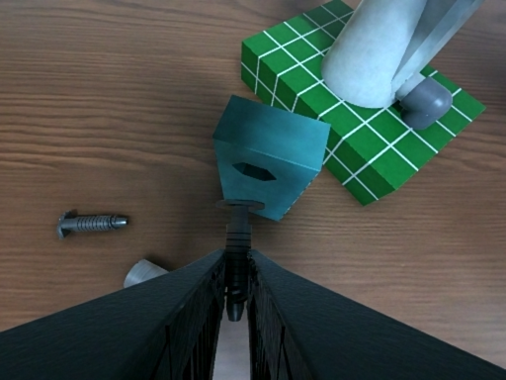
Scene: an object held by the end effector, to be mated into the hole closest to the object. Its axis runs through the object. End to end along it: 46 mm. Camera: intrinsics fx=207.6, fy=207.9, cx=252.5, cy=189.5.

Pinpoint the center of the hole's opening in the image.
(254, 172)

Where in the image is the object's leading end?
(240, 201)

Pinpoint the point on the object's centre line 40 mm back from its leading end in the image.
(235, 302)

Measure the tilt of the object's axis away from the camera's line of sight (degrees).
78 deg

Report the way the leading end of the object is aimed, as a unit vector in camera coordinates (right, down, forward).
[0.03, -0.96, 0.27]

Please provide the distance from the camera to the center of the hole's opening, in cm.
10.7 cm

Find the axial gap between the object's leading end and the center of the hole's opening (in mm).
19.8 mm

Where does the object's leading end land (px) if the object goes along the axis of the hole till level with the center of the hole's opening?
(254, 164)

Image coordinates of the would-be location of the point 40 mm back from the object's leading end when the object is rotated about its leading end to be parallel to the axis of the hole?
(205, 298)

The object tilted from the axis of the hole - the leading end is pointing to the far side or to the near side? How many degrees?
near side, 5 deg

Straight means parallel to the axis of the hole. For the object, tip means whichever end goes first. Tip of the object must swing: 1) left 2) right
2

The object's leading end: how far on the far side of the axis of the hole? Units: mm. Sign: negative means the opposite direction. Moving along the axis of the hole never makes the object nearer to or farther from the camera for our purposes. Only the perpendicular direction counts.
-8.0

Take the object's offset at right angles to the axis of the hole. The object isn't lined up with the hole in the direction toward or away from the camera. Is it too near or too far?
Too near
